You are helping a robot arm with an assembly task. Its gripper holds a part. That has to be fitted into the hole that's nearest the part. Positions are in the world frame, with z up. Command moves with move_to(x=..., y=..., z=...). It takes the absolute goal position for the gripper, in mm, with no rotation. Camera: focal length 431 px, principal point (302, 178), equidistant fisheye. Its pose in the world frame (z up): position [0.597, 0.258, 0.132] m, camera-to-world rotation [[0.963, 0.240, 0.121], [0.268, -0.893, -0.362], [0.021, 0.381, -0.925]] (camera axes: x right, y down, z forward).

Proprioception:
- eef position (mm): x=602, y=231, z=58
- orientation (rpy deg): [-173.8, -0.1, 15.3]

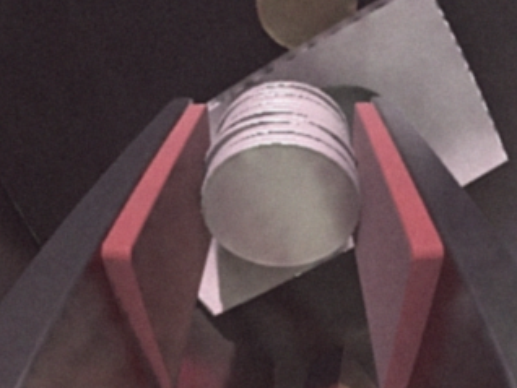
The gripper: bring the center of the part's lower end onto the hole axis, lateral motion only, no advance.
move_to(x=615, y=231, z=58)

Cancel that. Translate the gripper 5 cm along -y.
move_to(x=602, y=181, z=58)
